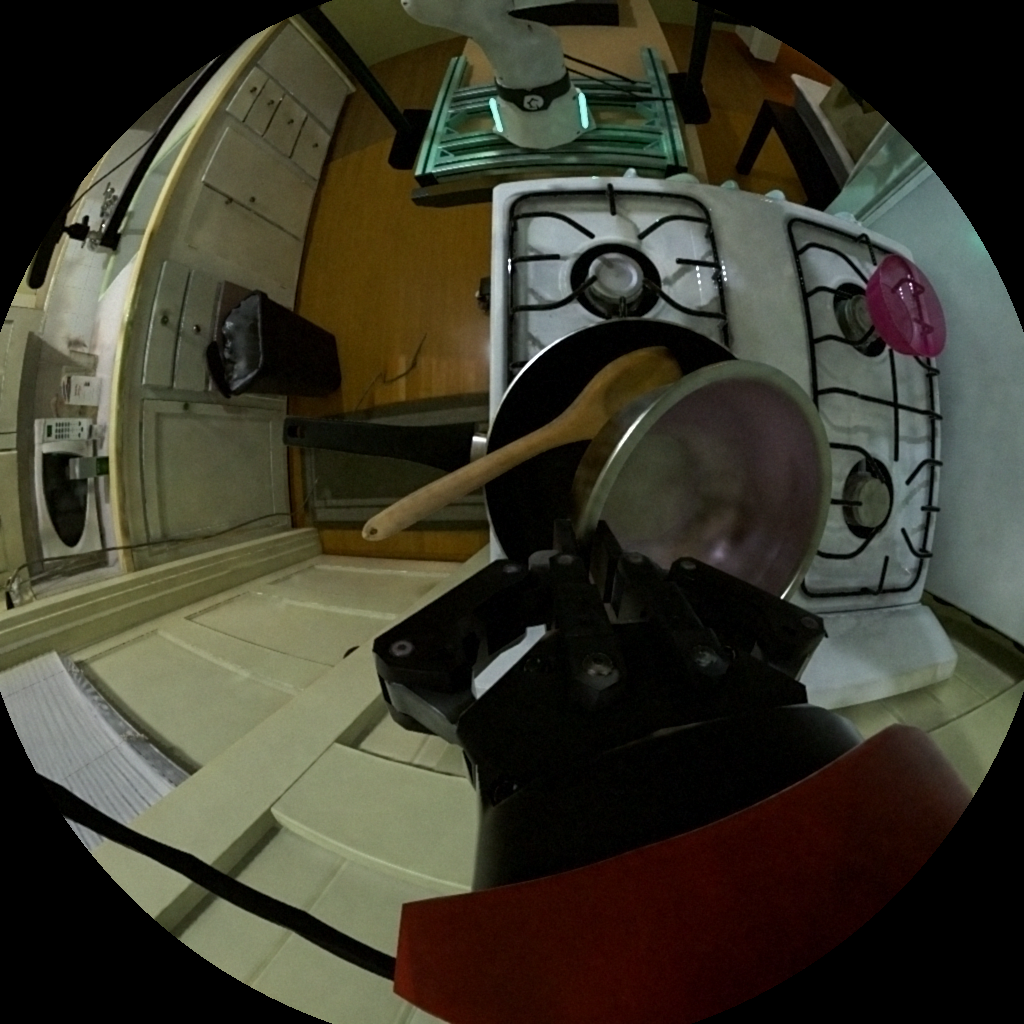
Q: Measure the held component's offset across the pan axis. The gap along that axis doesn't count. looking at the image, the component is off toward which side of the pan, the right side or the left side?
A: the left side
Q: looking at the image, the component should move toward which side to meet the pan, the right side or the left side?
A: the right side
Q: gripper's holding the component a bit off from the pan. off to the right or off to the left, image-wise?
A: to the left
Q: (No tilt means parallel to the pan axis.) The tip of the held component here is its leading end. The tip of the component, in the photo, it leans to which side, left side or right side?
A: left
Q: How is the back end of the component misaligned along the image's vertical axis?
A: Tilted down
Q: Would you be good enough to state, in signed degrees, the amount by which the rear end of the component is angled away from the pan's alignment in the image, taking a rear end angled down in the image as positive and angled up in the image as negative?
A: +12°
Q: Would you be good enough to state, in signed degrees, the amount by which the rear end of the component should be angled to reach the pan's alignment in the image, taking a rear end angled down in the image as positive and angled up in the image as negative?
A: -12°
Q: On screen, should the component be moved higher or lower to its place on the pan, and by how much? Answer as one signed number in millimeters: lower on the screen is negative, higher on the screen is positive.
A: +4.0 mm
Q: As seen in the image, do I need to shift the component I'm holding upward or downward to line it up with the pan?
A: upward
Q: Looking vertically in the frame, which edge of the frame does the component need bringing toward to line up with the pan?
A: The top edge
